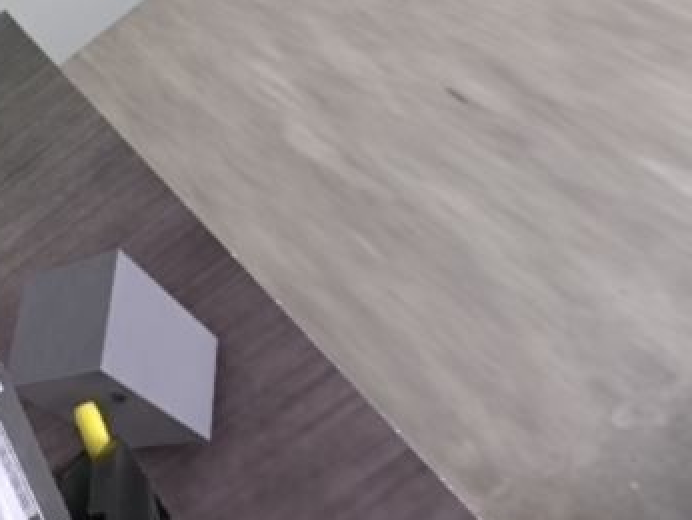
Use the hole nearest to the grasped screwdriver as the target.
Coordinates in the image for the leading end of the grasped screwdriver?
(83, 406)

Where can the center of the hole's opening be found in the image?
(113, 397)

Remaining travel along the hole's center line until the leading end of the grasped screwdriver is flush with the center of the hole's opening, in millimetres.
3.6 mm

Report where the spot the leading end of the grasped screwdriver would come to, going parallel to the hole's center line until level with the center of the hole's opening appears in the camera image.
(85, 396)

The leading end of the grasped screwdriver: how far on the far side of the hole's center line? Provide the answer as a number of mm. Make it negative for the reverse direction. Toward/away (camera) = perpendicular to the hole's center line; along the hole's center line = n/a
3.0

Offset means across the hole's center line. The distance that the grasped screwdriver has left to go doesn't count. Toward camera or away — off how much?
3.0 mm away from the camera.

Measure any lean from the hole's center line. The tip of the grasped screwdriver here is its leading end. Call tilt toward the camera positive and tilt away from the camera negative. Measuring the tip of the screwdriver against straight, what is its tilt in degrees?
+9°

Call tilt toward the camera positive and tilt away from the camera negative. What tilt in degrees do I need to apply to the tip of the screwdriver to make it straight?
-9°

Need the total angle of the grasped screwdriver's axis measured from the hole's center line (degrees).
31
